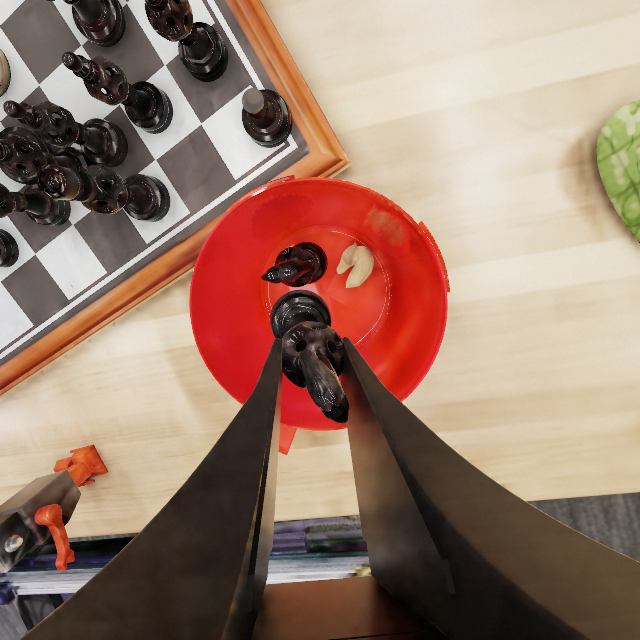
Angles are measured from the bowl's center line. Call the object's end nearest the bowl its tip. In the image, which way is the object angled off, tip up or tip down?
Tip up
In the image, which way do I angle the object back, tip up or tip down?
Tip down
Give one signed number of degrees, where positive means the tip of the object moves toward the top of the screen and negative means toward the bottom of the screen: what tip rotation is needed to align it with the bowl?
-4
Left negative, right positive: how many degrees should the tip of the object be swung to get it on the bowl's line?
14°
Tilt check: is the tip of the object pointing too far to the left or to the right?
left
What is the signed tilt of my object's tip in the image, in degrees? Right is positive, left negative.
-14°
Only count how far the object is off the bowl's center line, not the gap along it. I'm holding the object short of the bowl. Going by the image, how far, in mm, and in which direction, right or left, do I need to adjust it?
6.4 mm, right
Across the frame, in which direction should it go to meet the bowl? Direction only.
right
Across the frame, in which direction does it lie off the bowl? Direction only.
left
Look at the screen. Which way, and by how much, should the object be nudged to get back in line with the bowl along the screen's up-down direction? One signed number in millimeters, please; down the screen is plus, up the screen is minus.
-1.1 mm
